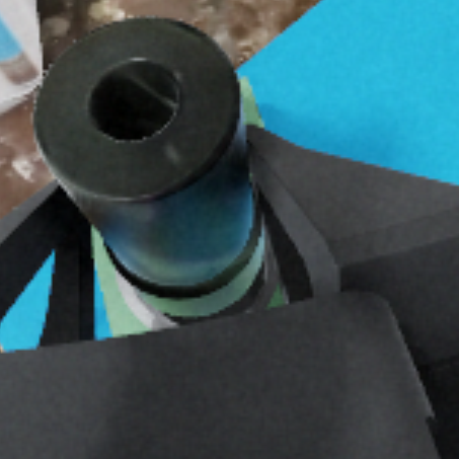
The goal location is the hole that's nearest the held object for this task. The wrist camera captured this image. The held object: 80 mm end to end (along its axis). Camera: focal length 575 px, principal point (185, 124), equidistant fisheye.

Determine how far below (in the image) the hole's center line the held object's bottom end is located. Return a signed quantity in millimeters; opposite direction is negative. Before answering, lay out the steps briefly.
Bottom at (191, 245), hole at (196, 257)
Gap along the axis ≈ 12.5 mm
Pushed straight in, it lands at (194, 250)
Its miss has a component of 6.6 px toward the top of the picture
Scale that way ≈ 3.09 px/mm
Offset = 6.6 / 3.09 = 2.1 mm
So: -2.1

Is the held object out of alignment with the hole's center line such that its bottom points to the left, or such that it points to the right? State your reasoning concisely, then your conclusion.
Bottom at (191, 245)
50 mm back along its center line: (163, 172)
If it were straight, that would be at (171, 211)
The difference has a component of 9.5 px to the left
At about 4.58 px/mm, that's 9.5 / 4.58 = 2.1 mm
Its top leans asin(2.1 / 50) = 2° that way, so its bottom points to the right
So: right

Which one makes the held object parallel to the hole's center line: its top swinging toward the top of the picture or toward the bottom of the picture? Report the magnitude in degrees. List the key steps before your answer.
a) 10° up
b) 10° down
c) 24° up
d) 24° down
Bottom at (191, 245)
50 mm back along its center line: (163, 172)
If it were straight, that would be at (171, 211)
The difference has a component of 39.5 px toward the top of the picture
At about 4.47 px/mm, that's 39.5 / 4.47 = 8.8 mm
Its top leans asin(8.8 / 50) = 10° that way, so its bottom points toward the bottom of the picture
So: b

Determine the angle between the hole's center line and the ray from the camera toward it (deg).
8

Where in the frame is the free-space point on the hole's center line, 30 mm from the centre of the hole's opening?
(188, 243)

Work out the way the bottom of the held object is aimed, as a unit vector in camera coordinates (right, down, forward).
[0.13, 0.51, 0.85]

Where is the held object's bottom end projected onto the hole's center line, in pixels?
(193, 252)

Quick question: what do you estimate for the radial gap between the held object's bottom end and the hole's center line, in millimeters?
2.2
